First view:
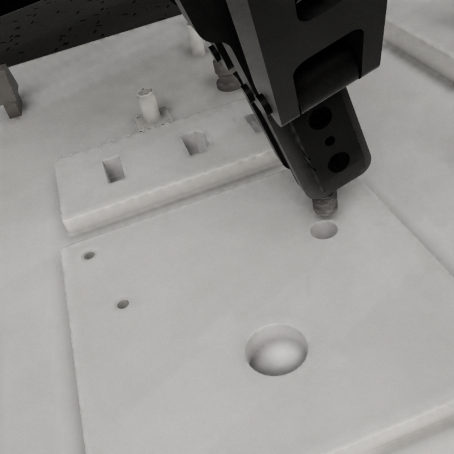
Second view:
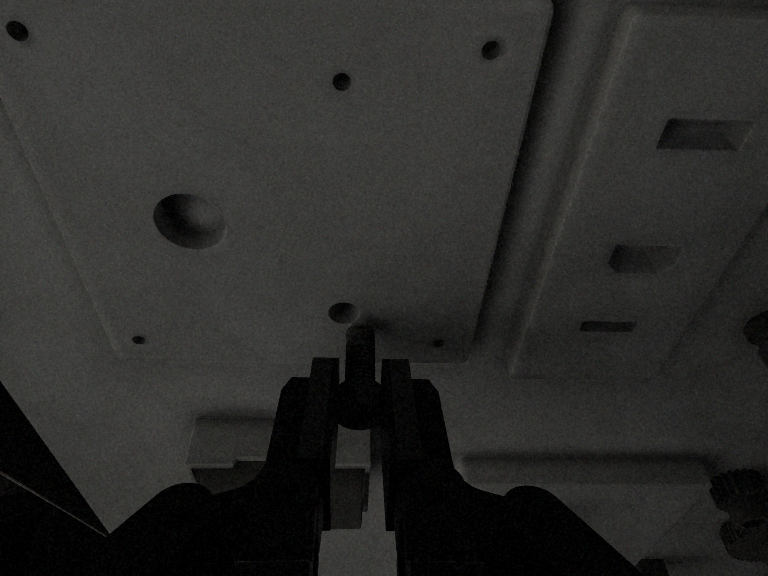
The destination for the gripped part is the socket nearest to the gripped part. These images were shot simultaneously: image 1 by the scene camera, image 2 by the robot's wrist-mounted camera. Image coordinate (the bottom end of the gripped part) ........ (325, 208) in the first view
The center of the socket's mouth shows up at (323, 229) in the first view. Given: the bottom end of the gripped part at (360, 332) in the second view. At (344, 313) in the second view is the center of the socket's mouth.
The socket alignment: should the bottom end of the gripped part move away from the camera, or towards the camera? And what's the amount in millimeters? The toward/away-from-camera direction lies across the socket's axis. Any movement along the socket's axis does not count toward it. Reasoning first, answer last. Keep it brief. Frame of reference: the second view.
The second view: leading end at (360, 332), socket at (344, 313)
The first view: leading end at (325, 208), socket at (323, 229)
Let g be the gap along the axis, d the offset away from the second view's camera, and s the offset to the right in the second view
s ≈ 4.9 mm
In the second view it looks 5.4 mm out along the axis: 0.74 g + 0.68 d - 0.01 s = 5.4
In the first view it looks 1.3 mm across the axis (right is positive): 0.93 d - 0.36 s = 1.3
Solving: g = 4.3 mm, d = 3.3 mm
Answer: 3.3 mm towards
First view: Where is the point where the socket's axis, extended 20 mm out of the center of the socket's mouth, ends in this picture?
(318, 181)
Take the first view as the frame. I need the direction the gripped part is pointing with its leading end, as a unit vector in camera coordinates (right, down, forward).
[0.18, 0.75, 0.64]
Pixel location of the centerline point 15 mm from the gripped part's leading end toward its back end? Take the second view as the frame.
(360, 375)
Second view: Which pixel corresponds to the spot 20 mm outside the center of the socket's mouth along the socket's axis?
(342, 369)
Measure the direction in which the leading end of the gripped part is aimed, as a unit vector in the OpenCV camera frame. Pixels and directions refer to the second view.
[-0.02, -0.71, 0.71]
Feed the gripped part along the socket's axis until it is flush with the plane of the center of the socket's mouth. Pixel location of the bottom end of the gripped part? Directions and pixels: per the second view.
(360, 321)
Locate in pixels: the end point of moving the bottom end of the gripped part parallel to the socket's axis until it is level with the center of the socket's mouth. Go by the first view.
(326, 218)
